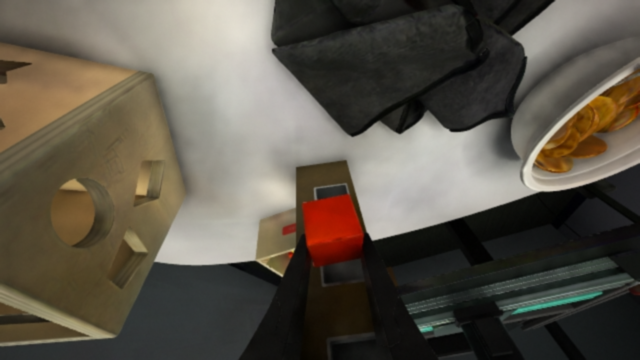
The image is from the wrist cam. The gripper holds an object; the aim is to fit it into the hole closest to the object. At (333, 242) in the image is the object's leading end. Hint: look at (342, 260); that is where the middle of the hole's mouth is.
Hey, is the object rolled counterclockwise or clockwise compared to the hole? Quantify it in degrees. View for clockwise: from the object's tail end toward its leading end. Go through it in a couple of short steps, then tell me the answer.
Across its leading end, its midline runs from (311, 246) to (355, 237)
Matched to the hole, that would run from (310, 244) to (355, 239)
So it's rolled about 4° counterclockwise
=> Counterclockwise, 4°
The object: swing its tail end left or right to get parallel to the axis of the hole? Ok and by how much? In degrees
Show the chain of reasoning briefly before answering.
Leading end at (333, 242)
20 mm back along its center line: (331, 225)
If it were straight, that would be at (331, 225)
The difference has a component of 0.0 px right
At about 1.72 px/mm, that's 0.0 / 1.72 = 0.0 mm
Its tail end leans asin(0.0 / 20) = 0° that way
=> 0°
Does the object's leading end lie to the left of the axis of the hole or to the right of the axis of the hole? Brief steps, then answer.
Leading end at (333, 242), hole at (342, 260)
Gap along the axis ≈ 30.7 mm
Pushed straight in, it lands at (335, 261)
Its miss has a component of 6.8 px left
Scale that way ≈ 1.31 px/mm
Offset = 6.8 / 1.31 = 5.2 mm
=> Left
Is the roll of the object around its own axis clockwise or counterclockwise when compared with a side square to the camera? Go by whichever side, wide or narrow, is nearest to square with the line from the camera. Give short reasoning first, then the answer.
Across its leading end, its midline runs from (311, 246) to (355, 237)
Square to the camera, that would run from (310, 244) to (355, 239)
So it's rolled about 5° counterclockwise
=> Counterclockwise
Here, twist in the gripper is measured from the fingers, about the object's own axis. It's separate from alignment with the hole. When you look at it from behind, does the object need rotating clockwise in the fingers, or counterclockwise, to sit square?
clockwise
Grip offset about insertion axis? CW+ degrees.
-11°
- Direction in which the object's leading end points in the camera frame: [0.11, 0.70, 0.71]
